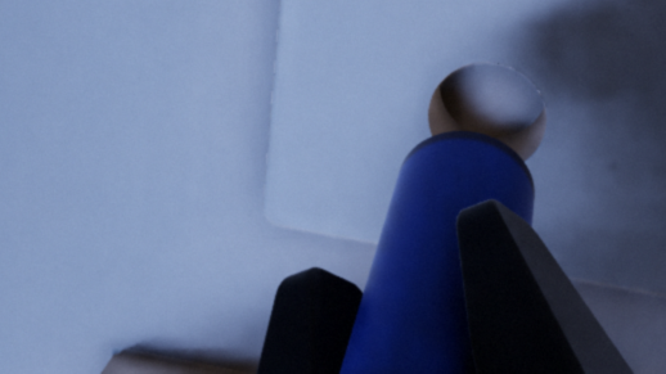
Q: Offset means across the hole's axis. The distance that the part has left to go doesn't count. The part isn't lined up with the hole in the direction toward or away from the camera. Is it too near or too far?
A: Too near
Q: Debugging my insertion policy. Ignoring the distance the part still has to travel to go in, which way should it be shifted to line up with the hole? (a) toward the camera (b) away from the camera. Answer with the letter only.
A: b
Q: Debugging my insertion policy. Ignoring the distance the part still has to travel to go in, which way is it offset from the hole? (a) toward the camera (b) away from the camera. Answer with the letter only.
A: a
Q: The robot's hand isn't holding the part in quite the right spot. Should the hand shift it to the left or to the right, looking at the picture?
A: It should shift it to the right.
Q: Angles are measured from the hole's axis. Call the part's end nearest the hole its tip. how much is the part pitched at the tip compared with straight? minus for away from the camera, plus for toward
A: +8°
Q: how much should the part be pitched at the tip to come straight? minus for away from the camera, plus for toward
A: -8°
